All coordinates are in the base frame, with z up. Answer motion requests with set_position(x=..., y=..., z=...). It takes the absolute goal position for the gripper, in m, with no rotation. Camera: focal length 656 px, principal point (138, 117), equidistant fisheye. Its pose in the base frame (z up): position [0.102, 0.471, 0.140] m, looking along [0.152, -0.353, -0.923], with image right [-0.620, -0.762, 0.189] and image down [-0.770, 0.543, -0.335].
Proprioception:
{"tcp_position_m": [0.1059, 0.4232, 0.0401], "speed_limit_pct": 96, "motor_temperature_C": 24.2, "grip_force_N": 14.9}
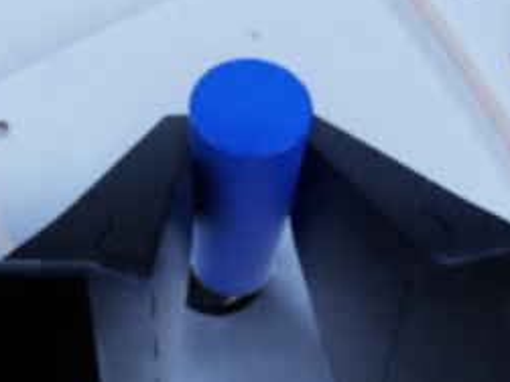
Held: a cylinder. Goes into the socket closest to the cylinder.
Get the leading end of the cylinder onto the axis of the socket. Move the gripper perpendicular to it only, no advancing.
set_position(x=0.1071, y=0.4245, z=0.0401)
